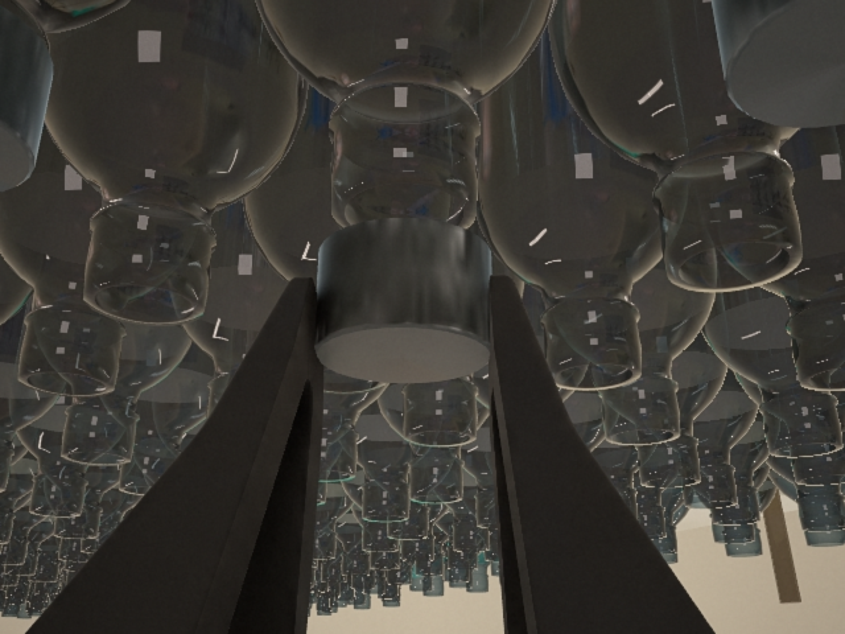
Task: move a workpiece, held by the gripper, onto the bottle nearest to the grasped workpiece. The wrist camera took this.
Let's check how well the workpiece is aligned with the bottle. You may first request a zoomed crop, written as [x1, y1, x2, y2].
[240, 120, 530, 410]
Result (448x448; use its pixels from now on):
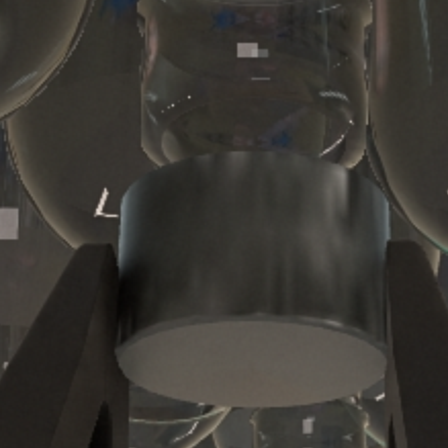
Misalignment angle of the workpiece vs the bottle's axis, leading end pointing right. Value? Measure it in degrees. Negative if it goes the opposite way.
0
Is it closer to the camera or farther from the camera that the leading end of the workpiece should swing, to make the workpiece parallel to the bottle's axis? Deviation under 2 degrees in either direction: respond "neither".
neither
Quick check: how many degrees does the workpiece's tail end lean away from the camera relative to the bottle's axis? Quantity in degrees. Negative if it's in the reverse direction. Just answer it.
1
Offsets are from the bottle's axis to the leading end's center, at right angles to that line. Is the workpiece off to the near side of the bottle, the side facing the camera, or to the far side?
near
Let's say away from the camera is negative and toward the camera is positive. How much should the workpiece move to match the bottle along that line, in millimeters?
-1.8 mm
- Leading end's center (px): [255, 214]
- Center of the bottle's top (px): [253, 146]
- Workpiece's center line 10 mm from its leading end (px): [254, 303]
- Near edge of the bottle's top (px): [254, 85]
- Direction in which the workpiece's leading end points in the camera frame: [0.00, -0.93, 0.37]
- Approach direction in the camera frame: [0.00, -0.93, 0.38]
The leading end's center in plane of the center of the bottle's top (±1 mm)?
No
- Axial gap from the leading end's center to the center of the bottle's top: 9.1 mm
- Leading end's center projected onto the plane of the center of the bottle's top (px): [255, 138]
